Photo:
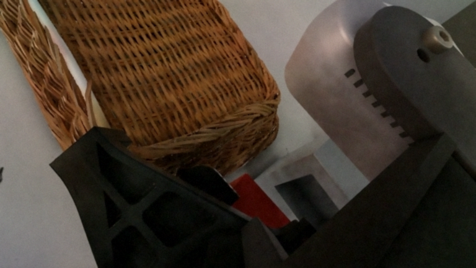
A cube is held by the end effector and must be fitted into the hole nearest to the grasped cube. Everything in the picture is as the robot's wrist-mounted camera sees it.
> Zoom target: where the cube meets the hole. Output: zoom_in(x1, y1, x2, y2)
zoom_in(120, 18, 370, 268)
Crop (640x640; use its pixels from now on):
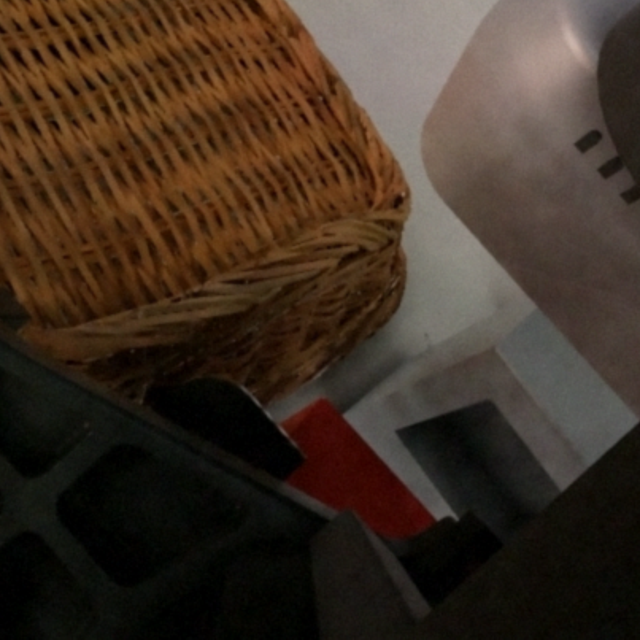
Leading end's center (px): (335, 479)
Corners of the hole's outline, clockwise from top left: (393, 430), (490, 398), (615, 562), (485, 556)
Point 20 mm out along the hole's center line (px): (448, 532)
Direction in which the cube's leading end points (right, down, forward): [0.54, -0.47, 0.70]
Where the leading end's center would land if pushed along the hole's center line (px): (393, 425)
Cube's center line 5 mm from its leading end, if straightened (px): (324, 489)
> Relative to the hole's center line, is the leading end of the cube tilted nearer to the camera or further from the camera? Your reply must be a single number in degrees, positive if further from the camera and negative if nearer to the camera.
10
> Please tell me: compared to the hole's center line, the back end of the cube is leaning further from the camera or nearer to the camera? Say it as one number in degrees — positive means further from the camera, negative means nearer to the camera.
-10
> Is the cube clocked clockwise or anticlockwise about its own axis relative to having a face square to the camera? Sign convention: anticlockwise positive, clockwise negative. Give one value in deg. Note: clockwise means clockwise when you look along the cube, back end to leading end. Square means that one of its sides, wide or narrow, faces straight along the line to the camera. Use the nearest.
-18
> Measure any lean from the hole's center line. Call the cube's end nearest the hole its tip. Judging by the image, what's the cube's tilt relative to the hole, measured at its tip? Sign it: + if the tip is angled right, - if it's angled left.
-12°
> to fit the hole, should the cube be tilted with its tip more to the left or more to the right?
right
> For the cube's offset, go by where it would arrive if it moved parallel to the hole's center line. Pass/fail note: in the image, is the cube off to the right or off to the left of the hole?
Off to the left
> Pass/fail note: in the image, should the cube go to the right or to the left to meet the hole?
To the right
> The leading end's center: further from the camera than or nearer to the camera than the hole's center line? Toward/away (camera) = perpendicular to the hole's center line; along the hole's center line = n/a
Further
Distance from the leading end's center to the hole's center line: 0.036 m
